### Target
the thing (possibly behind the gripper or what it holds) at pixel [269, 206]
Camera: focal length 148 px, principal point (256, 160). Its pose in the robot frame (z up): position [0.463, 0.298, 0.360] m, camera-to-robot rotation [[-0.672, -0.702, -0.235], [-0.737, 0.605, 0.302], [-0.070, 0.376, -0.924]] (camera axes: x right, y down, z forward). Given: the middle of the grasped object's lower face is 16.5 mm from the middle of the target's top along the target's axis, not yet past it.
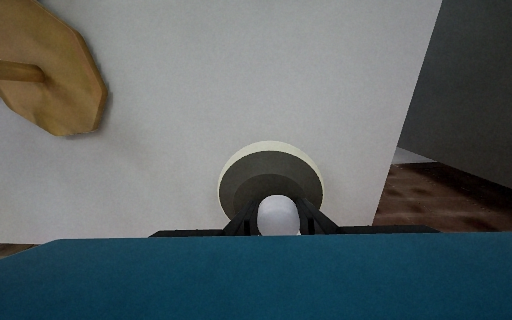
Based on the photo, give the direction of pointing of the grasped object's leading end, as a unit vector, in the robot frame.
[-0.07, 0.04, -1.00]
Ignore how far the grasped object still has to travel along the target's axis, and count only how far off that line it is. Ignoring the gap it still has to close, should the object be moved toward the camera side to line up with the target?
No
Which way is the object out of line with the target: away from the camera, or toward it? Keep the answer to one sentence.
It is out of line toward the camera.
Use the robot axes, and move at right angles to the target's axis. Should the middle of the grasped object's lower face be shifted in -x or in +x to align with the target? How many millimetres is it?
2.9 mm -x
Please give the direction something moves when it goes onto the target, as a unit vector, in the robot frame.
[0.00, 0.00, -1.00]
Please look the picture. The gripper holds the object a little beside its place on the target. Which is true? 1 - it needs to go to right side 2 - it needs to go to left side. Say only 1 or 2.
2
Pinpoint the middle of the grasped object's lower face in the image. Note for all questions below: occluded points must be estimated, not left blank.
(277, 211)
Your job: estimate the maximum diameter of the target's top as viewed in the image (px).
76
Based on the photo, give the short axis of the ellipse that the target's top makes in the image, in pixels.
61
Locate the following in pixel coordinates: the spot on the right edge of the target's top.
(308, 205)
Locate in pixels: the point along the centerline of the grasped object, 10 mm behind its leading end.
(278, 219)
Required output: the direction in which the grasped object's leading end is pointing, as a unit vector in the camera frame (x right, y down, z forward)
[0.09, -0.30, 0.95]
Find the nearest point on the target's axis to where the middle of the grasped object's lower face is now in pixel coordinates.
(269, 219)
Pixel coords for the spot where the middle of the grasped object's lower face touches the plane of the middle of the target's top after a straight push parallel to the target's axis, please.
(276, 198)
